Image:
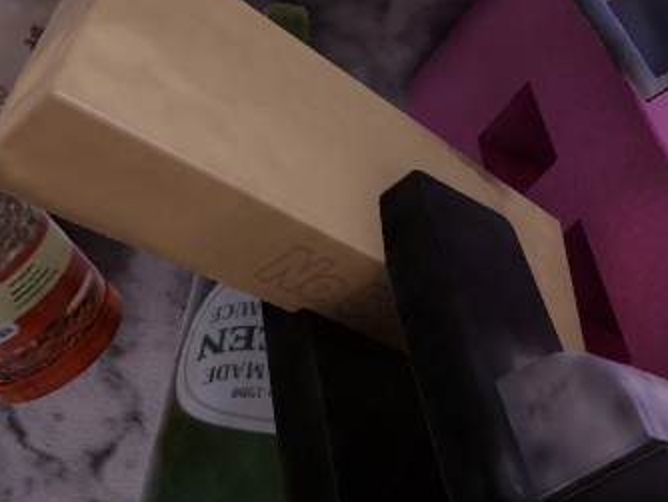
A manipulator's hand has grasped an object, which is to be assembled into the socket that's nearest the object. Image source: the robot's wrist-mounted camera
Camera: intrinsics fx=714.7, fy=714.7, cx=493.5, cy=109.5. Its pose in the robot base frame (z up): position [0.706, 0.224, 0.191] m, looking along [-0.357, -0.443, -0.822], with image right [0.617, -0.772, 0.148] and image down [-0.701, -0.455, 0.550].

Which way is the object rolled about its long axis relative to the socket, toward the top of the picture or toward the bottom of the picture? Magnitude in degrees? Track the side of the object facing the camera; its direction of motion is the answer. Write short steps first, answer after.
Across its leading end, its midline runs from [500, 325] to [574, 288]
Matched to the socket, that would run from [501, 332] to [572, 281]
So it's rolled about 10° toward the bottom of the picture
So: down, 10°
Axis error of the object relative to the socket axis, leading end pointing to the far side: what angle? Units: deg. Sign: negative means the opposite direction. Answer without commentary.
11
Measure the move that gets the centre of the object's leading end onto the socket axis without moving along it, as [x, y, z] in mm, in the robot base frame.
[0.1, 0.0, 0.1]
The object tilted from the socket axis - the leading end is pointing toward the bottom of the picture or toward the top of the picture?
down
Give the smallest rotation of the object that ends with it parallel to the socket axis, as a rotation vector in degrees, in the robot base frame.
[-7, 0, 10]
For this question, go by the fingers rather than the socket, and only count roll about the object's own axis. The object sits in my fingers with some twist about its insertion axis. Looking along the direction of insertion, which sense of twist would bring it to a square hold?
Counterclockwise
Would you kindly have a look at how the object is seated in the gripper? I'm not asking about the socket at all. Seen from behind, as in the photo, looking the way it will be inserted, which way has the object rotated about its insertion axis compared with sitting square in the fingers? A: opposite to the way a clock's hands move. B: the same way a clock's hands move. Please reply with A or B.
B
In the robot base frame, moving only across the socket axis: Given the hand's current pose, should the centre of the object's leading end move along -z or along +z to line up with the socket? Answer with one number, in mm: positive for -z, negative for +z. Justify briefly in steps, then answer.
Move toward the bottom of the picture ≈ 0.0 mm, along [-0.79, 0.00, 0.61]
Move to the far side ≈ -0.1 mm, along [-0.61, 0.00, -0.79]
z: 0.0 × 0.61 + -0.1 × -0.79 = 0.1 mm
So: -0.1
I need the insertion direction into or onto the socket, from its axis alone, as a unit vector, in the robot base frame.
[0.00, -1.00, 0.00]
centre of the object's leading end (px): [536, 307]
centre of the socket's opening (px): [563, 319]
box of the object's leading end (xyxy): [492, 220, 590, 403]
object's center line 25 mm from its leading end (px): [425, 245]
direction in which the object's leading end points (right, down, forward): [0.64, 0.50, 0.59]
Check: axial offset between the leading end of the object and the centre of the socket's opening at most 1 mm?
no
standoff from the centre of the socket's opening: 5.6 mm
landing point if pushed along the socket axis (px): [562, 318]
